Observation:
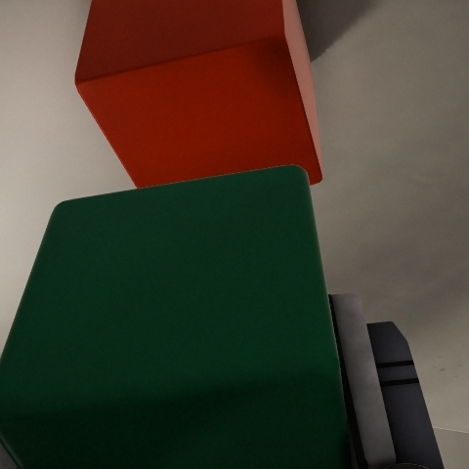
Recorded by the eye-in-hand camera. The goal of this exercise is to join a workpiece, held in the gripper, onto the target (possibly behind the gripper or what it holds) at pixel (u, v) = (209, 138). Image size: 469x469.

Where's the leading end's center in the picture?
(204, 275)

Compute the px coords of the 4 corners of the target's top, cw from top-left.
(70, 82), (285, 33), (325, 184), (151, 216)

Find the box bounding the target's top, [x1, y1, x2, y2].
[70, 33, 325, 216]

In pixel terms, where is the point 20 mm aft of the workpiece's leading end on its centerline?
(202, 345)

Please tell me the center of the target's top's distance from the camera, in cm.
16.3 cm

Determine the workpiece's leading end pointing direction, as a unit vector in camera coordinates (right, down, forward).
[-0.04, -0.62, 0.78]

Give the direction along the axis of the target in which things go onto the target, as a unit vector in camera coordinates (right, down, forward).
[-0.02, -0.79, 0.61]

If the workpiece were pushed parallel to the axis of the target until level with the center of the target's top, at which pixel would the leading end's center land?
(209, 148)

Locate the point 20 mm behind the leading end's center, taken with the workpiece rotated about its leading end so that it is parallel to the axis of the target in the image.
(201, 359)

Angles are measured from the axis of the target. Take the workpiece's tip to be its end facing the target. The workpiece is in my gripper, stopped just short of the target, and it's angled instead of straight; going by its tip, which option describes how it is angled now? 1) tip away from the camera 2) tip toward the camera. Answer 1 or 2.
1

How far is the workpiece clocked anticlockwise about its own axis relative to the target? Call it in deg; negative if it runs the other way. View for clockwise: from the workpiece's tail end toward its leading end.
-6

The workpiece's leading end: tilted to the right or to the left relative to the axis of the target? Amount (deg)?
0°

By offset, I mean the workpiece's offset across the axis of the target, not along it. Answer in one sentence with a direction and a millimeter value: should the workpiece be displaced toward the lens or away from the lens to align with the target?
It should be displaced 3.7 mm toward the lens.

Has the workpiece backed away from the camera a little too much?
Yes

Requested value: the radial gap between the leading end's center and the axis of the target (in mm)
3.7
